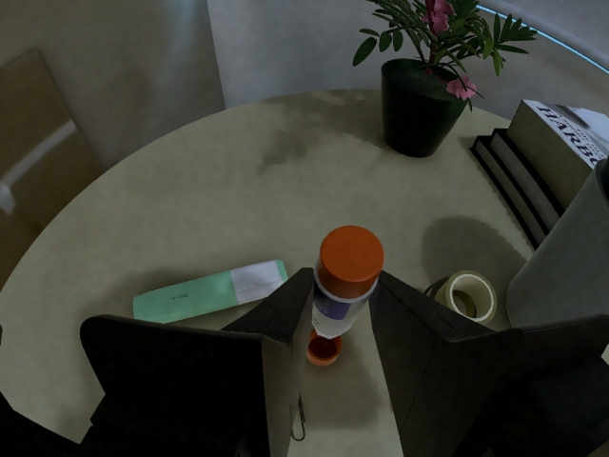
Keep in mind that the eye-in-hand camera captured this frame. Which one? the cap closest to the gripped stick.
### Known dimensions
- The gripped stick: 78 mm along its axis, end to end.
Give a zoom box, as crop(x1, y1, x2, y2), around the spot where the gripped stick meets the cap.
crop(260, 260, 390, 390)
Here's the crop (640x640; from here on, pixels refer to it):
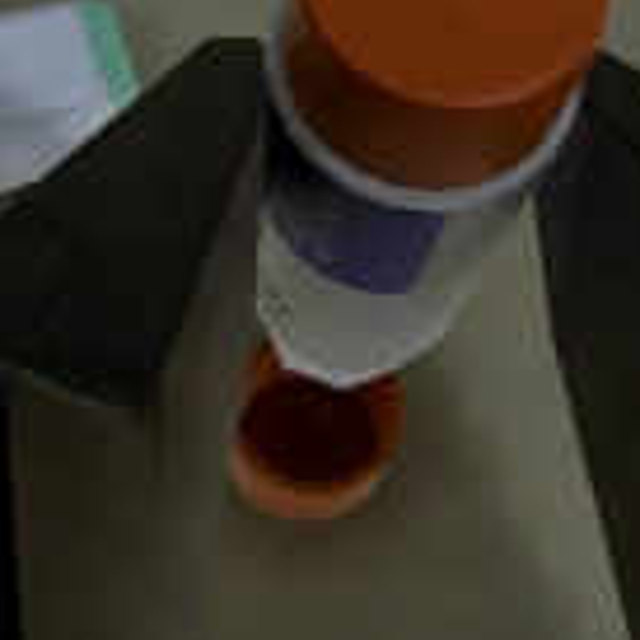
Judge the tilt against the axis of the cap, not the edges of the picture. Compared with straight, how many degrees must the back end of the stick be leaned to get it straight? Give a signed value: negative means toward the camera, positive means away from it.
+4°
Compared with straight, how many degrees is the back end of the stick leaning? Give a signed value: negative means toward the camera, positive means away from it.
-4°
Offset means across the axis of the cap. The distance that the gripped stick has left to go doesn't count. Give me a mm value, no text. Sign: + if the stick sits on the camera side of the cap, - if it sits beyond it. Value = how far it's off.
-4
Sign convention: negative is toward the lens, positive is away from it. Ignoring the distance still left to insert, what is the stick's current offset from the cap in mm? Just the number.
4
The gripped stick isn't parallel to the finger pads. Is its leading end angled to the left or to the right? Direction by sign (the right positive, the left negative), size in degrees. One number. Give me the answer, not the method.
0
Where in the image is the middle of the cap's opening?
(316, 409)
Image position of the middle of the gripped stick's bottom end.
(341, 309)
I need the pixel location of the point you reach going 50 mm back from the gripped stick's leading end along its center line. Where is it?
(400, 139)
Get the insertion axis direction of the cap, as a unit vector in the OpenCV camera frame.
[-0.01, 0.58, 0.81]
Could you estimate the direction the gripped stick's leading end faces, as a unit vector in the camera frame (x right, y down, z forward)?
[-0.01, 0.53, 0.85]
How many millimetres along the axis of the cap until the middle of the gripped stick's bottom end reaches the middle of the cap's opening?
Hard to tell from nearly end-on: about 24 to 43 mm. A look from the side would settle it.
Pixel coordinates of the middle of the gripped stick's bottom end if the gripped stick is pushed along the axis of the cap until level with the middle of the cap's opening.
(321, 381)
